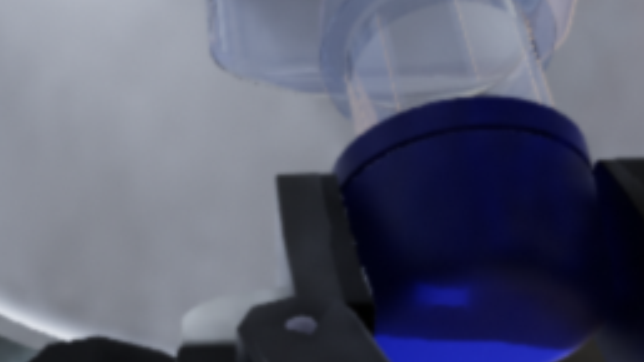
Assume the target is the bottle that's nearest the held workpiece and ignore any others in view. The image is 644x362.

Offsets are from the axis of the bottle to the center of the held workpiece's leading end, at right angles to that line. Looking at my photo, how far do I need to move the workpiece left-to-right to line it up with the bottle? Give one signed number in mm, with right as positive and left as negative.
+1.5 mm
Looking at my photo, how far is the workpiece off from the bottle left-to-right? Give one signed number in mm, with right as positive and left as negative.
-1.5 mm
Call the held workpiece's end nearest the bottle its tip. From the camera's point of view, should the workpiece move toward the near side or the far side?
Toward the far side.
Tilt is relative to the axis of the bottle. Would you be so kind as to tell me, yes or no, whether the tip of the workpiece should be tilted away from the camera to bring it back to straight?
Yes
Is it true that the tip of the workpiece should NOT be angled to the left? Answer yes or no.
no
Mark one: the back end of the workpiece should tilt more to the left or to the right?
right
